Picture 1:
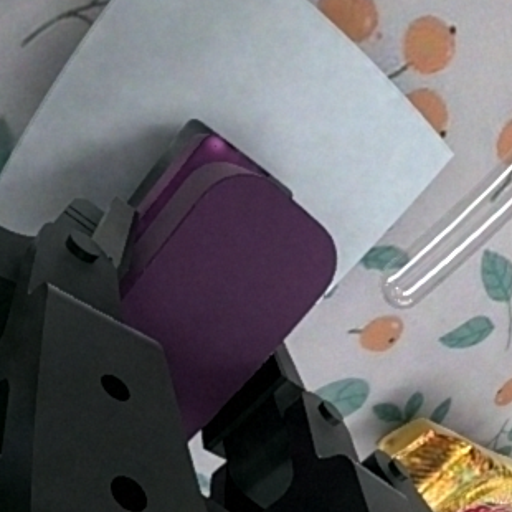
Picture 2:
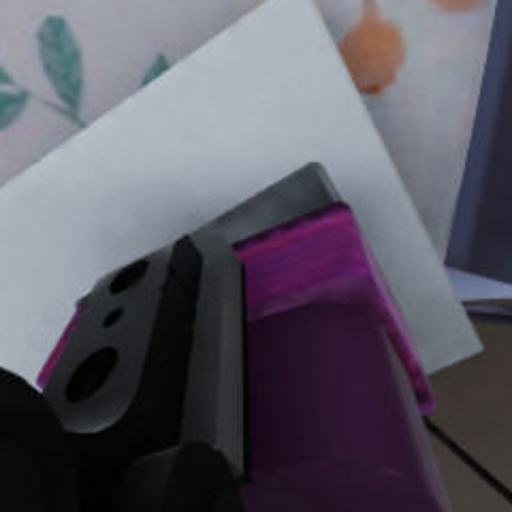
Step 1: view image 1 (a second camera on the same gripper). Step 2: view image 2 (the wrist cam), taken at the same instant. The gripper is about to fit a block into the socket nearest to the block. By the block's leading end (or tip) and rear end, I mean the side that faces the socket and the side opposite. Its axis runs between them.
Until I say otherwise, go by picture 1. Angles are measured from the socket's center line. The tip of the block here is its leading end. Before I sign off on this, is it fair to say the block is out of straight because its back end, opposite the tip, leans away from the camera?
No
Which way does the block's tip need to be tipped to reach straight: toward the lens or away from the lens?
Toward the lens, by 11.5°.
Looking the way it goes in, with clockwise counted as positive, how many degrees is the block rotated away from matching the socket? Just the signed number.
+2.5
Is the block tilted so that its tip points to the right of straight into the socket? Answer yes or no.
no
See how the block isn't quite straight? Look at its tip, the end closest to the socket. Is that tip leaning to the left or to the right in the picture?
Left
